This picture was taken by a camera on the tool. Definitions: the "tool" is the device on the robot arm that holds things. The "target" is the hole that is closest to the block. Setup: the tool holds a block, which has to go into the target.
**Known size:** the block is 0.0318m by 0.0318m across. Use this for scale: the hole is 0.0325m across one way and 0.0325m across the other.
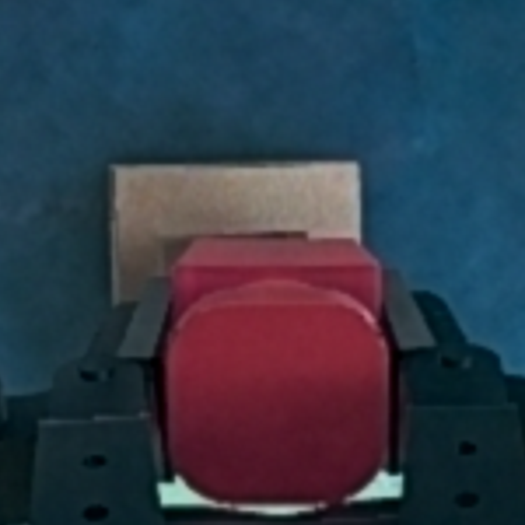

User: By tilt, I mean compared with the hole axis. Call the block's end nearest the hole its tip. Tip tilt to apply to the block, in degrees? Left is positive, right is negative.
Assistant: +12.8°
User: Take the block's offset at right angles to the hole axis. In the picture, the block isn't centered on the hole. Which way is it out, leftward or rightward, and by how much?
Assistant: Rightward, 5.5 mm
